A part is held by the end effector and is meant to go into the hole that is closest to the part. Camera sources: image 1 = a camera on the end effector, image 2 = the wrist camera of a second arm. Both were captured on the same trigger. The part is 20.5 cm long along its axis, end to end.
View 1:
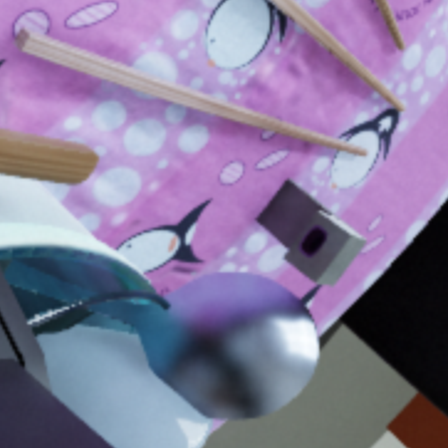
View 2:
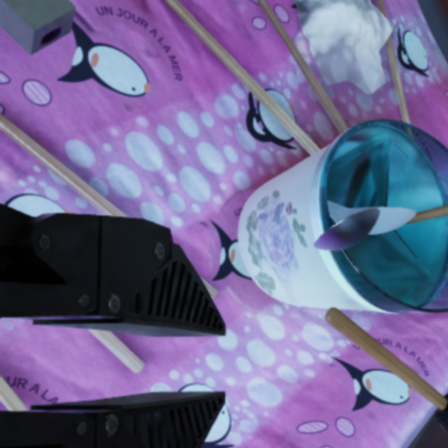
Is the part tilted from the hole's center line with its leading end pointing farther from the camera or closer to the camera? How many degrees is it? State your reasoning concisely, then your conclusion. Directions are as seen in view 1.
If it were straight, the part would be seen about 33° from end-on
It's seen about 38° from end-on
Its tail end leans 38 - 33 = 5° farther from the camera, so its leading end points closer to the camera
Answer: closer, 5 degrees

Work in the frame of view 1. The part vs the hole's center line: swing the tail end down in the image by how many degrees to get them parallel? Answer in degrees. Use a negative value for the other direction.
-6
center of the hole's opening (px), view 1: [313, 241]
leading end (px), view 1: [88, 166]
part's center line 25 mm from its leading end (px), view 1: [20, 154]
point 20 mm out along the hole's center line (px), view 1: [299, 237]
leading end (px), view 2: [328, 312]
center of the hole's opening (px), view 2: [51, 36]
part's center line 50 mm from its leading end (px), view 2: [385, 358]
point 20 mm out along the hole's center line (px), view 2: [84, 69]
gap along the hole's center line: 198.0 mm
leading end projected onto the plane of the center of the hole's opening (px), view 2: [49, 34]
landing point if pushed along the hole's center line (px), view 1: [318, 241]

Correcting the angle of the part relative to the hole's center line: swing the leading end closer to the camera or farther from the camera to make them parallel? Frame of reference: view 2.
farther
